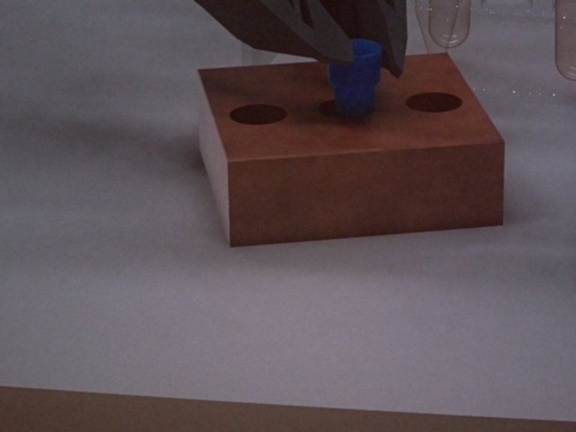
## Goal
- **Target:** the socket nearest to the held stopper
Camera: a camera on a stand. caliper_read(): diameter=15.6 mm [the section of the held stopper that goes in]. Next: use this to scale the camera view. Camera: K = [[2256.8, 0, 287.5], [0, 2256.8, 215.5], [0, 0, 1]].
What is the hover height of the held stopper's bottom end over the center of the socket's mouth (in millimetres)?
2 mm
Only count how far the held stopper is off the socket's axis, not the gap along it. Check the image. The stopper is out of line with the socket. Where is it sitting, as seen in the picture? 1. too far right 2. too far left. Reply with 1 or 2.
1
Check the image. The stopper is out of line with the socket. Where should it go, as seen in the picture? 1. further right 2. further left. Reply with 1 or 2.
2
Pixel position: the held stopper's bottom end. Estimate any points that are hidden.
(354, 110)
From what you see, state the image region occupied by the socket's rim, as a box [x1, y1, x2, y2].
[317, 98, 375, 118]
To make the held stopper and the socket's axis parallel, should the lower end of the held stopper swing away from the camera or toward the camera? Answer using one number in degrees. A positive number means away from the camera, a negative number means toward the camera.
-0.6
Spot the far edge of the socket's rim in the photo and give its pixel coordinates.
(346, 98)
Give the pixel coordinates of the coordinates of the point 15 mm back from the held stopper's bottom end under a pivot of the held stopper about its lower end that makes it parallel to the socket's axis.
(354, 62)
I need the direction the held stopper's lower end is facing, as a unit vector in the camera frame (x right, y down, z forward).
[0.02, 0.91, 0.41]
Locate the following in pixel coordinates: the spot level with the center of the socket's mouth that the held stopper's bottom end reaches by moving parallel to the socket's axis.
(354, 117)
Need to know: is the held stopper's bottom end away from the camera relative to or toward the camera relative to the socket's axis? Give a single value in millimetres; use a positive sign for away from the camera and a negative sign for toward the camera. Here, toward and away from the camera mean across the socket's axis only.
-8
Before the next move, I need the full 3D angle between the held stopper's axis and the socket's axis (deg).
0.6°
